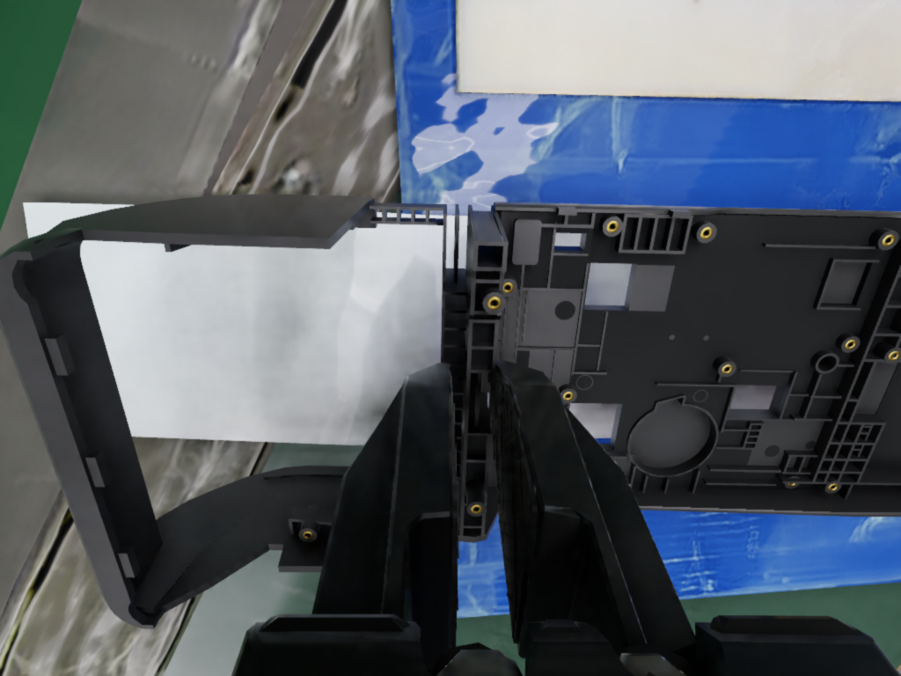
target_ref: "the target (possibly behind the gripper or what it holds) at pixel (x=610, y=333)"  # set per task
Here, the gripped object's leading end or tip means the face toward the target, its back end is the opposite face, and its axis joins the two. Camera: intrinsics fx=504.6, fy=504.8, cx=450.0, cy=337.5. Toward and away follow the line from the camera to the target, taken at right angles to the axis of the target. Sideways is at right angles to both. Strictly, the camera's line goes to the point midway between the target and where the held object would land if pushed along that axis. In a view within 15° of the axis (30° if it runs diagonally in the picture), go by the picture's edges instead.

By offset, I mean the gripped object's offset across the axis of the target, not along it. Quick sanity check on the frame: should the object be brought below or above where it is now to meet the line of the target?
Above
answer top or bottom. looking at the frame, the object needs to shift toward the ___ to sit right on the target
top
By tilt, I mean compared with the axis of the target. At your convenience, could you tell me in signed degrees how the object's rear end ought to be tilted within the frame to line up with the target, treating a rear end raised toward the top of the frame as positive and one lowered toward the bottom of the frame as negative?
+13°
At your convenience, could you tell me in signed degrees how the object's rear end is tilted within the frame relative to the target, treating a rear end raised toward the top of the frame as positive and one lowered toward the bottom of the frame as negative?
-13°
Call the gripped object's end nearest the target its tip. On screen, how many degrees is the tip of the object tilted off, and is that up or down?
13°, up
